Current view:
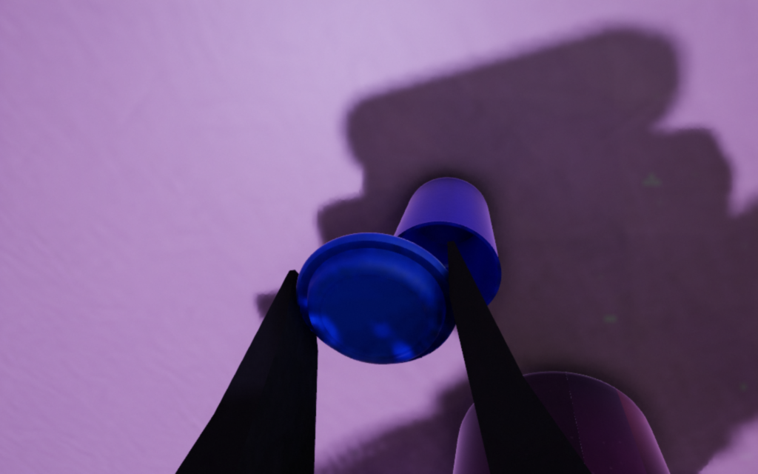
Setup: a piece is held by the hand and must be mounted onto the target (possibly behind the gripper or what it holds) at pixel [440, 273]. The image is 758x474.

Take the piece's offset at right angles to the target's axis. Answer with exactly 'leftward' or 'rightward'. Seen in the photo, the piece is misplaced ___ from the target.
leftward
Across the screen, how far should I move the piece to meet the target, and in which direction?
14 mm to the right
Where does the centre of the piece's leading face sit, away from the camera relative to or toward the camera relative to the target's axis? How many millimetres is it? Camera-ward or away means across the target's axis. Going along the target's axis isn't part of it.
toward, 1 mm
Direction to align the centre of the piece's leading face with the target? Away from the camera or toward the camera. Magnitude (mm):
away, 1 mm
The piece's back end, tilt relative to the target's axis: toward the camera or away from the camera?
away
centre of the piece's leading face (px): (377, 298)
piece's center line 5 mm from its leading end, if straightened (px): (374, 311)
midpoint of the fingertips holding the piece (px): (377, 269)
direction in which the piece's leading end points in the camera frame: [0.15, -0.55, 0.82]
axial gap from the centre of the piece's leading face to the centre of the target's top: 17 mm
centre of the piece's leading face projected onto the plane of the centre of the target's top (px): (387, 259)
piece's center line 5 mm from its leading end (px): (374, 312)
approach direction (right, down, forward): [0.15, -0.49, 0.86]
